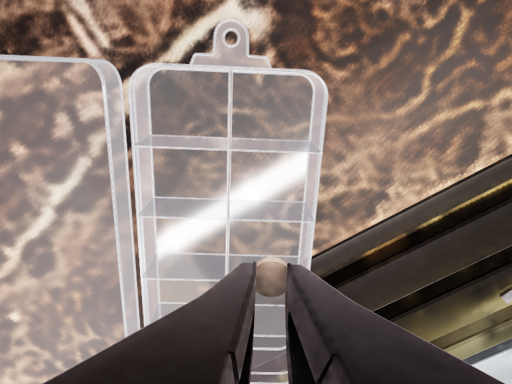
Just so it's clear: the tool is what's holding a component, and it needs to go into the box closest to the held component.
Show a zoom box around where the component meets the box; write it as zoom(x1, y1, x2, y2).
zoom(180, 170, 360, 350)
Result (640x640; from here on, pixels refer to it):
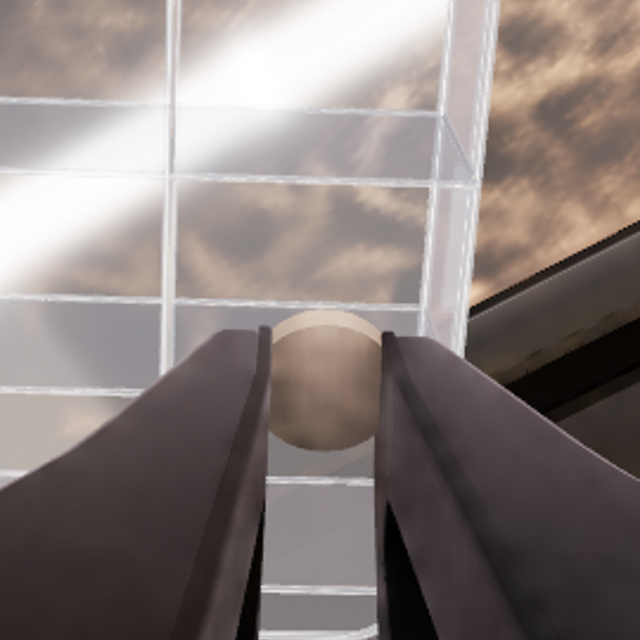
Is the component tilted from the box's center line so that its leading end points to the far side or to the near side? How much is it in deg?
Near side, 1°
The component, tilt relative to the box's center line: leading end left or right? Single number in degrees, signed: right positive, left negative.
+1
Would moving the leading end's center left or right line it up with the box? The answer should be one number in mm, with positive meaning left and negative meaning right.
0
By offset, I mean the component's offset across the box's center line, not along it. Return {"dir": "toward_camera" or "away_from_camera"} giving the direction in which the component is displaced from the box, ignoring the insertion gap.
{"dir": "toward_camera"}
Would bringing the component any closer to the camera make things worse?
Yes
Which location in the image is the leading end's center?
(323, 365)
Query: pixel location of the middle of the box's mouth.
(315, 291)
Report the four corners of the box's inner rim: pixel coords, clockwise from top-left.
(170, 179), (472, 188), (451, 396), (166, 389)
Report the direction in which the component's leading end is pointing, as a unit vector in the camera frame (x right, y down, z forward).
[0.00, -0.35, 0.94]
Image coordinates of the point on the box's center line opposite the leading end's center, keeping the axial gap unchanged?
(330, 425)
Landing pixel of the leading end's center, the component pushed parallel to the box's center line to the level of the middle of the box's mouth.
(309, 239)
